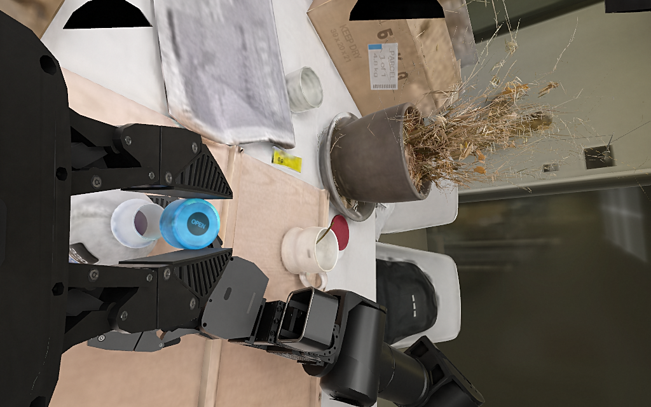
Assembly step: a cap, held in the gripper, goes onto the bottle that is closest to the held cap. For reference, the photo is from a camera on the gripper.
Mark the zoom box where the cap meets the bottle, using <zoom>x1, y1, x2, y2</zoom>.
<zoom>110, 170, 230, 290</zoom>
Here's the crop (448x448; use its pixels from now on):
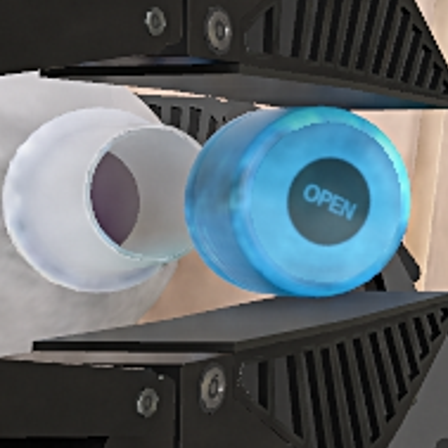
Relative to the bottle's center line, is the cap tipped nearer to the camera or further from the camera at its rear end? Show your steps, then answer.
If it were straight, the cap would be seen about 35° from end-on
It's seen about 26° from end-on
Its rear end leans 35 - 26 = 9° nearer to the camera, so its leading end points further from the camera
So: Nearer
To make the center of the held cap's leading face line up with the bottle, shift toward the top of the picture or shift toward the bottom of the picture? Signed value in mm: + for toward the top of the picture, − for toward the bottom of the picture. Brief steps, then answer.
Leading end at [278, 200], bottle at [153, 193]
Gap along the axis ≈ 26.6 mm
Pushed straight on, it lands at [186, 210]
Its miss has a component of 20.7 px toward the bottom of the picture
Scale that way ≈ 5.67 px/mm
Offset = 20.7 / 5.67 = 3.7 mm
So: +3.7
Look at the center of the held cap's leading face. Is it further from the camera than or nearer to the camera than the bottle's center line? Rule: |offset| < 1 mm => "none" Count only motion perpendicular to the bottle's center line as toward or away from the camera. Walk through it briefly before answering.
Leading end at [278, 200], bottle at [153, 193]
Gap along the axis ≈ 26.6 mm
Pushed straight on, it lands at [186, 210]
Its miss has a component of 30.8 px further from the camera
Scale that way ≈ 5.49 px/mm
Offset = 30.8 / 5.49 = 5.6 mm
So: Further
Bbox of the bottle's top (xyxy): [79, 122, 220, 265]
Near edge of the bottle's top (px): [79, 201]
